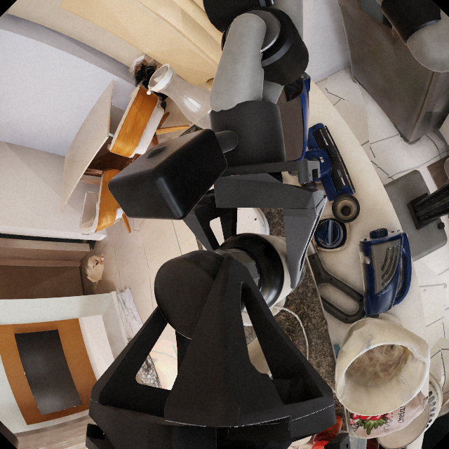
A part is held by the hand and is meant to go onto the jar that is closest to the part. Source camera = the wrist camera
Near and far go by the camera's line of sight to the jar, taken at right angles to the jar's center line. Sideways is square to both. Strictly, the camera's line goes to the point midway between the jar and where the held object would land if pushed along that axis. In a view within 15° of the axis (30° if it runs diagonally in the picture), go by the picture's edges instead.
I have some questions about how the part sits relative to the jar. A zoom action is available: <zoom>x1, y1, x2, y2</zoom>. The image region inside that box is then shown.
<zoom>140, 220, 270, 350</zoom>
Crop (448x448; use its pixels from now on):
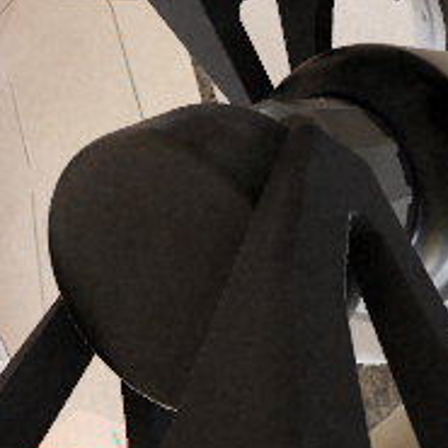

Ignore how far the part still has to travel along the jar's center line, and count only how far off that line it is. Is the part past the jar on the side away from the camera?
No

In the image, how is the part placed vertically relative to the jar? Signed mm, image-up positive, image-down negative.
-3.7 mm

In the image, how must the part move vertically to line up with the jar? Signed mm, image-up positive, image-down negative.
+3.7 mm

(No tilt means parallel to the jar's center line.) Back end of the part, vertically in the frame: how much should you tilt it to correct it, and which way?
13°, up

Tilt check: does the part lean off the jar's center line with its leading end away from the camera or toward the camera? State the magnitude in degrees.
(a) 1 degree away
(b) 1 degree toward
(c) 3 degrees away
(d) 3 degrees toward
c

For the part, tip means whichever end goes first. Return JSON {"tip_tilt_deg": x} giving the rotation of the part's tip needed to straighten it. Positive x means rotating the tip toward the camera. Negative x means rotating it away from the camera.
{"tip_tilt_deg": 3}
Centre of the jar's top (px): (274,207)
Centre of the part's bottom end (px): (234,237)
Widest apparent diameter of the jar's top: 209 px
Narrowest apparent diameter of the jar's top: 173 px
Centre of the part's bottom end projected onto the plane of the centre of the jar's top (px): (296,221)
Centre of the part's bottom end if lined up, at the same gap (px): (211,221)
